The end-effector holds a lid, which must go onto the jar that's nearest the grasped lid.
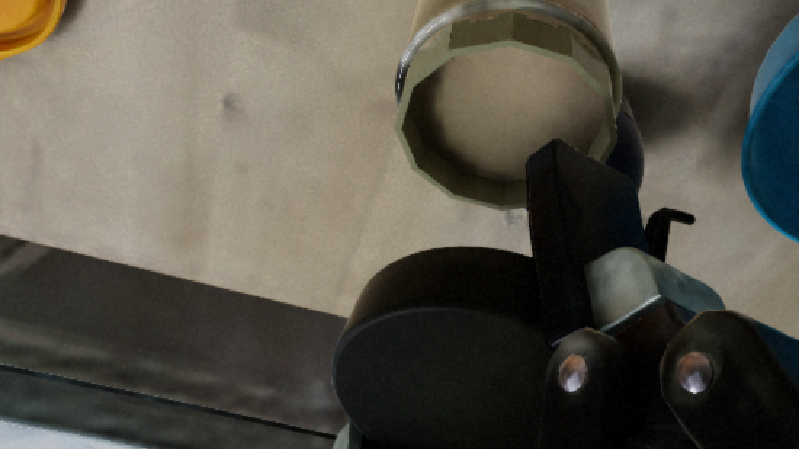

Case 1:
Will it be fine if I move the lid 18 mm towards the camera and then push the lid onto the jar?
No. Swing the lid's tail end 8 degrees right and 6 degrees away from the camera, pivoting on its leading end. Then make that move, and guide it straight on.
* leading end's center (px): (490,348)
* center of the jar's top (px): (505,134)
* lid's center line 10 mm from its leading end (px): (478,395)
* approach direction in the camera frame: [0.06, -0.69, 0.72]
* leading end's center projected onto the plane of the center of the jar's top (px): (500,197)
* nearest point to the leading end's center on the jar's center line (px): (495,286)
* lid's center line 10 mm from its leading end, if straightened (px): (486,399)
